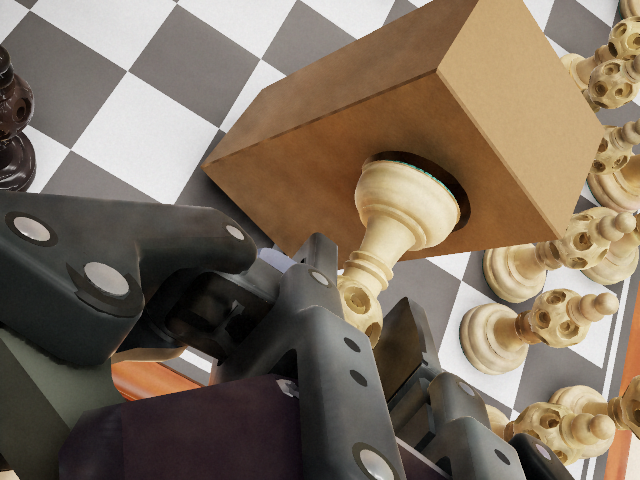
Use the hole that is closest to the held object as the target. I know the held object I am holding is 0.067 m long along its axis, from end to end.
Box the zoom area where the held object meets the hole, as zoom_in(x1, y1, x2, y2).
zoom_in(280, 20, 590, 330)
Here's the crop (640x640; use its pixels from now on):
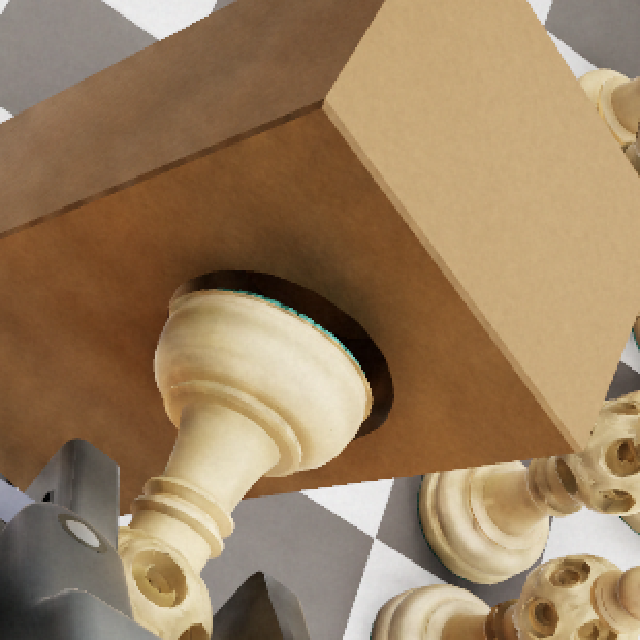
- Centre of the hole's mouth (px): x=276, y=362
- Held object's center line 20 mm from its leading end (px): x=203, y=479
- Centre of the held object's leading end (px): x=271, y=357
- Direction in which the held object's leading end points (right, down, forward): [0.48, -0.80, 0.37]
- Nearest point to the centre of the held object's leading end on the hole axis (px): x=265, y=380
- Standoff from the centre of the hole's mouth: 3.6 mm
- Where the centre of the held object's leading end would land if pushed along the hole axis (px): x=282, y=338

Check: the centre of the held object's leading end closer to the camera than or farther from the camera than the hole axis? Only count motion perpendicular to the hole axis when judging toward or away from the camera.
Closer
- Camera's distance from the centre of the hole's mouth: 19.6 cm

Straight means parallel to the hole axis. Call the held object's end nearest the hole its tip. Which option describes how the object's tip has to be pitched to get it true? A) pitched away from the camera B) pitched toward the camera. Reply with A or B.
A
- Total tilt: 8 degrees
